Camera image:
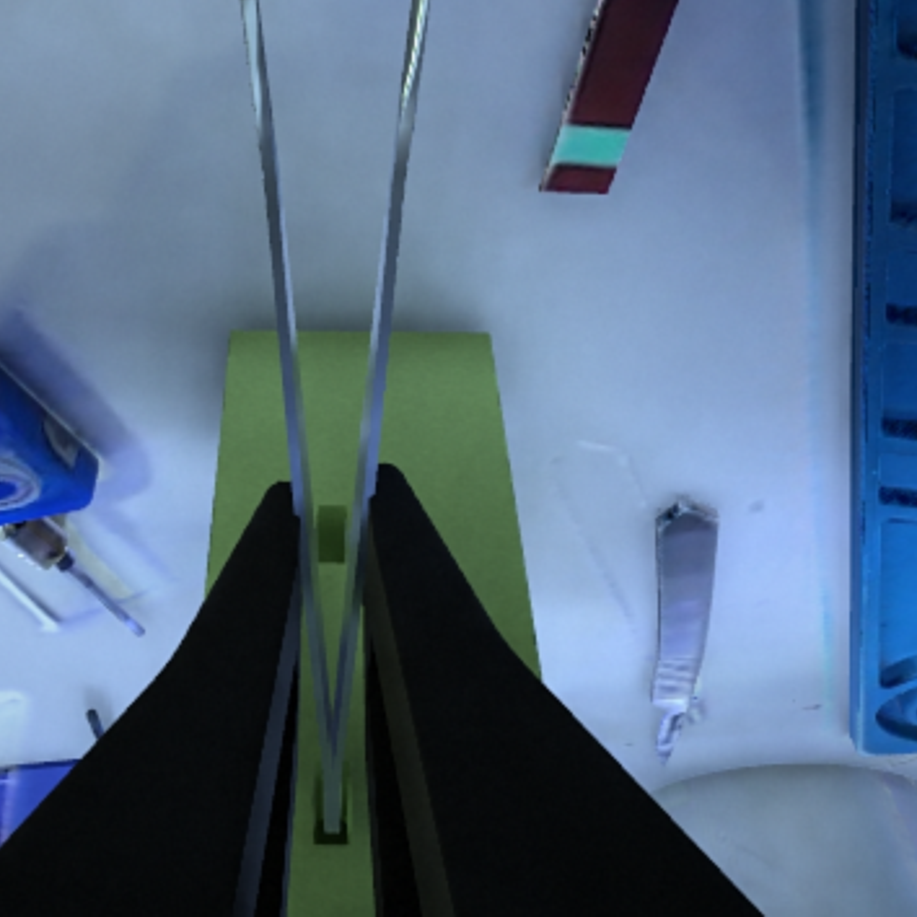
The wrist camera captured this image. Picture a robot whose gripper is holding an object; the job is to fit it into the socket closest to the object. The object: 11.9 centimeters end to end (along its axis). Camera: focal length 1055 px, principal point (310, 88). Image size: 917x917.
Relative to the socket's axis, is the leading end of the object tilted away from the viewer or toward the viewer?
Toward

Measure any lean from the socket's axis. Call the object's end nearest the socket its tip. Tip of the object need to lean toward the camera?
No

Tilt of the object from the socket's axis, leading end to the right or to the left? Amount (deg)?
1 degree right

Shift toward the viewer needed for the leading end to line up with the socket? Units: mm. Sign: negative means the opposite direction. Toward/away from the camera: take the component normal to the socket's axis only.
-1.6

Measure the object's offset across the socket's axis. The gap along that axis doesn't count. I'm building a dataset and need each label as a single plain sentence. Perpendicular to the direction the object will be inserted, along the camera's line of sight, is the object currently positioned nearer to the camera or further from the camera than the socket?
It is positioned nearer to the camera.
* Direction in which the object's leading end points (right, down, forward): [0.01, 0.84, 0.54]
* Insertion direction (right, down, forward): [0.00, 0.79, 0.61]
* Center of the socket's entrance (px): (332, 801)
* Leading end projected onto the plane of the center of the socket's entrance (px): (331, 815)
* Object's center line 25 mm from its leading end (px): (331, 712)
